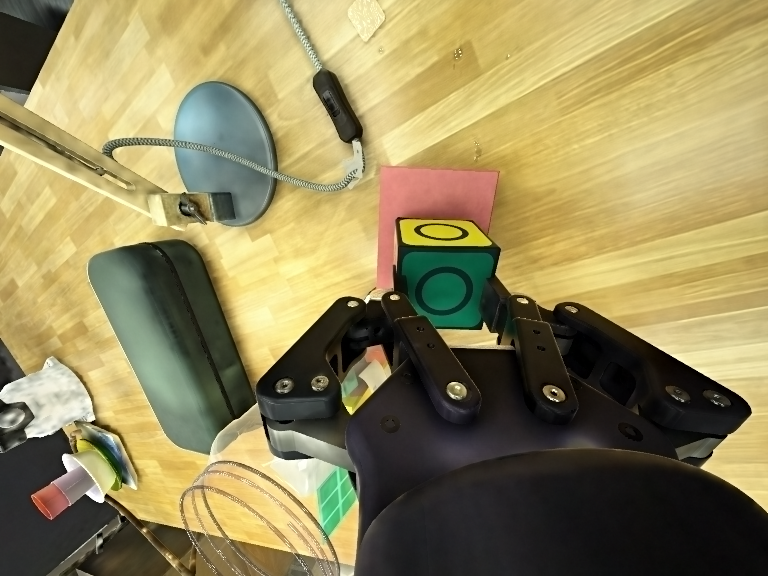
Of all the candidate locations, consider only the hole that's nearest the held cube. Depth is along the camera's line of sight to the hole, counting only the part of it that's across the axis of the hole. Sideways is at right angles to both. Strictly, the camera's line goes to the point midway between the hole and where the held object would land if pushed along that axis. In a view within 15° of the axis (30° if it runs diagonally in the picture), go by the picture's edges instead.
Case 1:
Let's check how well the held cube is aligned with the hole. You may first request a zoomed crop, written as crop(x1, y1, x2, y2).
crop(380, 170, 550, 340)
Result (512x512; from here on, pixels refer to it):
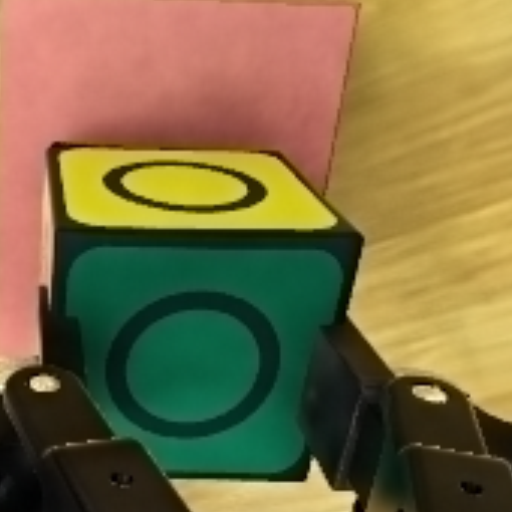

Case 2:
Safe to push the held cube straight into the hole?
Not yet. Swing the held cube's rear end 8° closer to the camera, pivoting on its leading end. Shift the held cube 2.5 mm farther from the camera. Then slide it straight in.
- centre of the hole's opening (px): x=152, y=260
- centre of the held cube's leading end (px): x=152, y=256
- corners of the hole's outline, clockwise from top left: x=49, y=142, x=282, y=154, x=248, y=368, x=36, y=354
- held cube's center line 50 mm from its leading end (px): x=187, y=355
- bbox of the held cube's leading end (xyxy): [37, 144, 282, 355]
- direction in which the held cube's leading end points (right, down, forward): [0.01, -0.48, 0.88]

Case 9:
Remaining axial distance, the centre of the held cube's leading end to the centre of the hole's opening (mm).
Can't tell exactly at this size: about 0 to 9 mm. A closer look would help.
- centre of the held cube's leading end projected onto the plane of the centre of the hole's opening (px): x=150, y=250
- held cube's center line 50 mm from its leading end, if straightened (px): x=174, y=324
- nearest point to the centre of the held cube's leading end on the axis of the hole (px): x=154, y=266
